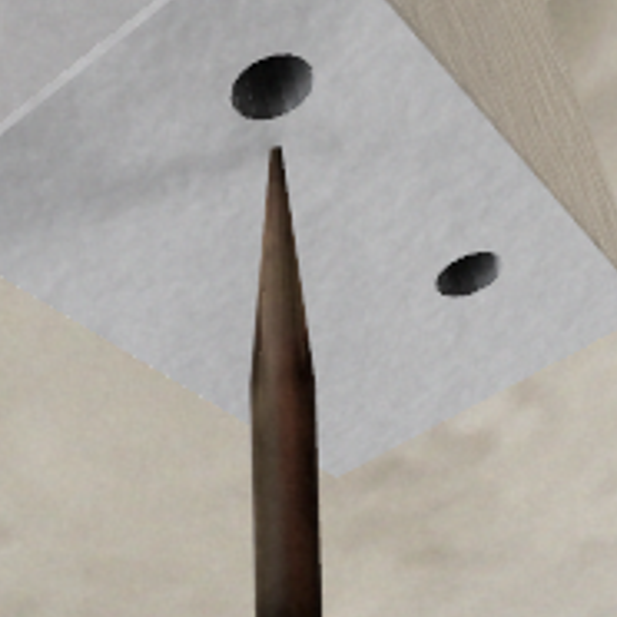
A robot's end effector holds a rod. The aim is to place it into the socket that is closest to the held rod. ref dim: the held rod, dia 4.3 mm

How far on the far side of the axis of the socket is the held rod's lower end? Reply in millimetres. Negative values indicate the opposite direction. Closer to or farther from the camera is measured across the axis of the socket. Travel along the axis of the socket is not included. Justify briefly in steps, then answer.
Leading end at (276, 149), socket at (272, 88)
Gap along the axis ≈ 0.4 mm
Pushed straight in, it lands at (274, 144)
Its miss has a component of 53.7 px farther from the camera
Scale that way ≈ 10.76 px/mm
Offset = 53.7 / 10.76 = 5.0 mm
Final answer: 5.0
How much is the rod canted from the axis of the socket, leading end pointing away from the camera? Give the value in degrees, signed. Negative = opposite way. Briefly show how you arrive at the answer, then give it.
If it were straight, the rod would be seen about 51° from end-on
It's seen about 62° from end-on
Its rear end leans 62 - 51 = 11° farther from the camera, so its leading end points closer to the camera
Final answer: -11
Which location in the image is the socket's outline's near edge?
(264, 57)
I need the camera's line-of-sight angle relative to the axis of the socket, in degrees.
49
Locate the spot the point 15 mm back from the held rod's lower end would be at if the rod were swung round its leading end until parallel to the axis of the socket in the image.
(327, 340)
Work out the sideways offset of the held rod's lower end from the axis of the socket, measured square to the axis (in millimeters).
5.1
